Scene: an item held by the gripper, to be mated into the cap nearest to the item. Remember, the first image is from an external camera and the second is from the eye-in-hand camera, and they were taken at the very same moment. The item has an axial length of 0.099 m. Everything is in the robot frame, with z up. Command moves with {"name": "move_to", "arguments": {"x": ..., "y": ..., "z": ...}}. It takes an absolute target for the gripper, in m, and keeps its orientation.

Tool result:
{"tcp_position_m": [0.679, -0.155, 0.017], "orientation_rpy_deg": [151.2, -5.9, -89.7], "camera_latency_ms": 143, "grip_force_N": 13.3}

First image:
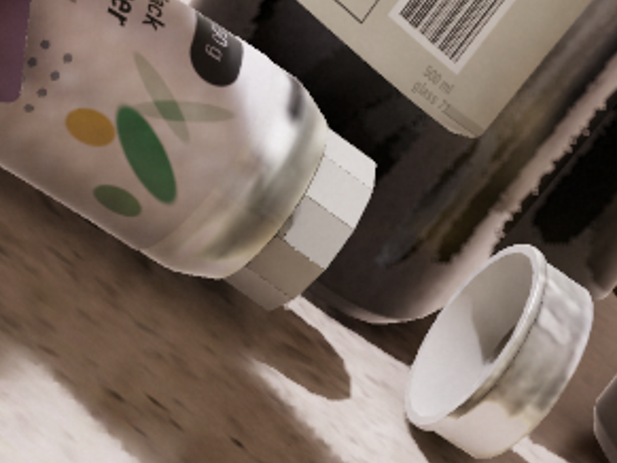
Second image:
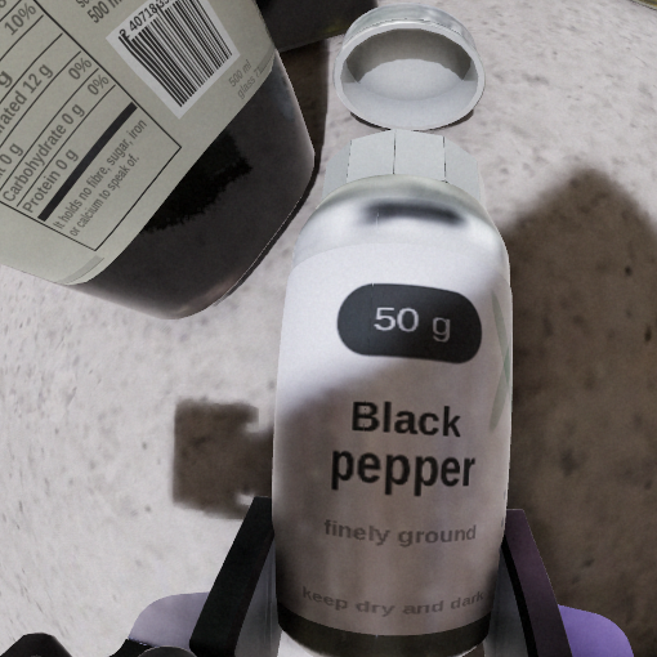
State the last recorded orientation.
[151.2, -5.9, -89.7]
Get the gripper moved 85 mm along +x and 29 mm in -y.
{"name": "move_to", "arguments": {"x": 0.764, "y": -0.184, "z": 0.017}}
